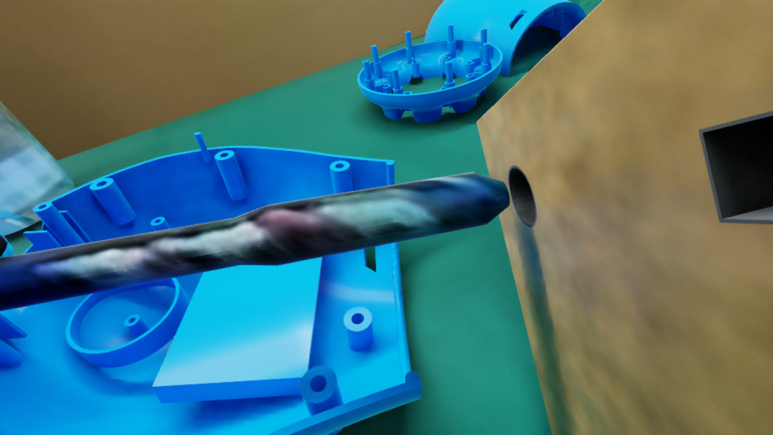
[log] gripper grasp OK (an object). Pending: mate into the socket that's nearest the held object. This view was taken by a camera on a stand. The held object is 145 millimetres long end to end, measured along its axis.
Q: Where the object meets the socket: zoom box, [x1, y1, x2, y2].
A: [300, 30, 570, 300]
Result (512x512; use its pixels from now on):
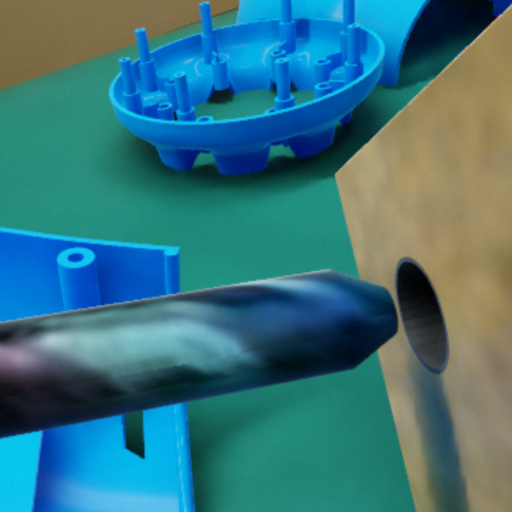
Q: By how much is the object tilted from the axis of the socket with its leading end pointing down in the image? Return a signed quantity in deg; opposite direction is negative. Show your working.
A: Leading end at [388, 310]
30 mm back along its center line: [134, 356]
If it were straight, that would be at [138, 373]
The difference has a component of 16.5 px up in the image
At about 8.75 px/mm, that's 16.5 / 8.75 = 1.9 mm
Its tail end leans asin(1.9 / 30) = 4° that way, so its leading end points down in the image
Final answer: 4
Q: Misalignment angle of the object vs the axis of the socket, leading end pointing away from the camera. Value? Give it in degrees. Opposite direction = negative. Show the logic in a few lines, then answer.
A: If it were straight, the object would be seen about 71° from end-on
It's seen about 67° from end-on
Its tail end leans 71 - 67 = 4° closer to the camera, so its leading end points farther from the camera
Final answer: 4
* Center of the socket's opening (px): [420, 315]
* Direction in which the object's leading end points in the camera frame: [0.98, -0.18, 0.07]
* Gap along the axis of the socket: 3.2 mm
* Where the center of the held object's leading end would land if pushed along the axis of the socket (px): [414, 303]
